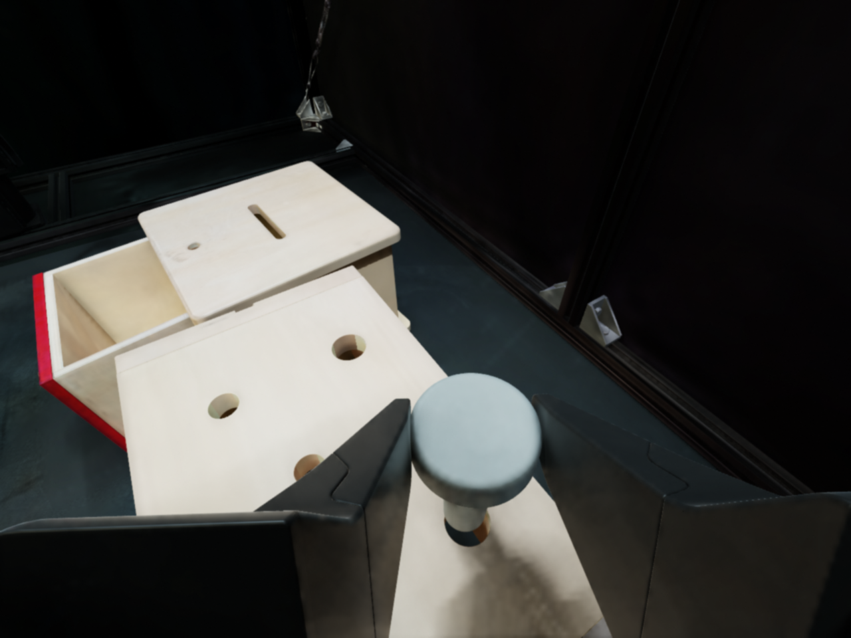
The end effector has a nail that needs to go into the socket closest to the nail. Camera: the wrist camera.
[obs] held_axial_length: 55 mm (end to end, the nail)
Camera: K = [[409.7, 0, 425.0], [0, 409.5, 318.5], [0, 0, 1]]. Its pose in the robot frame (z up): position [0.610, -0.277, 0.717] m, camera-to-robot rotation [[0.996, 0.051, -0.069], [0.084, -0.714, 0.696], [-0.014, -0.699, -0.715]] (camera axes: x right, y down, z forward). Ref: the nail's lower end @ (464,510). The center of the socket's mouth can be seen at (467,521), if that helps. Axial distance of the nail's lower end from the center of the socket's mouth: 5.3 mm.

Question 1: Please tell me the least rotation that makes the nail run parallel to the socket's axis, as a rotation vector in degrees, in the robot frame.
[1, 0, 0]

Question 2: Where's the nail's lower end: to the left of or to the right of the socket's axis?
left

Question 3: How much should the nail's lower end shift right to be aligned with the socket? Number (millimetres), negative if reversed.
2

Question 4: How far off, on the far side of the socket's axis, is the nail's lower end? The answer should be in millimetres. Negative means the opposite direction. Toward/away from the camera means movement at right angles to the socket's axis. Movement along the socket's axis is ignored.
2

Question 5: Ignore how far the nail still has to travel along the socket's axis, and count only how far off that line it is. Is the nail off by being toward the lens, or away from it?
Away from the lens, 2 mm.

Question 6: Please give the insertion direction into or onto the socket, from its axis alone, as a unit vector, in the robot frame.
[0.00, 0.00, -1.00]

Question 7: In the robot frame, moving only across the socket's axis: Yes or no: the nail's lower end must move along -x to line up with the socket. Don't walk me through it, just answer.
no

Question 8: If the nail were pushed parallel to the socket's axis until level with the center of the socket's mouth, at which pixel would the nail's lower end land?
(463,515)

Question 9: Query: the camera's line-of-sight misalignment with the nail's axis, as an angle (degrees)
21

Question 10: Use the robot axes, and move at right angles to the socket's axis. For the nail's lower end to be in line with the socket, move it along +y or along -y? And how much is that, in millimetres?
2 mm -y

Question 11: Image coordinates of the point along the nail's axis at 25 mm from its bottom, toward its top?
(468,477)

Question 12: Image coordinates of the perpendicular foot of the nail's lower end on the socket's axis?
(468,515)

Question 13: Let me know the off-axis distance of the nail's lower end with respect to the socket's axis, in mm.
2
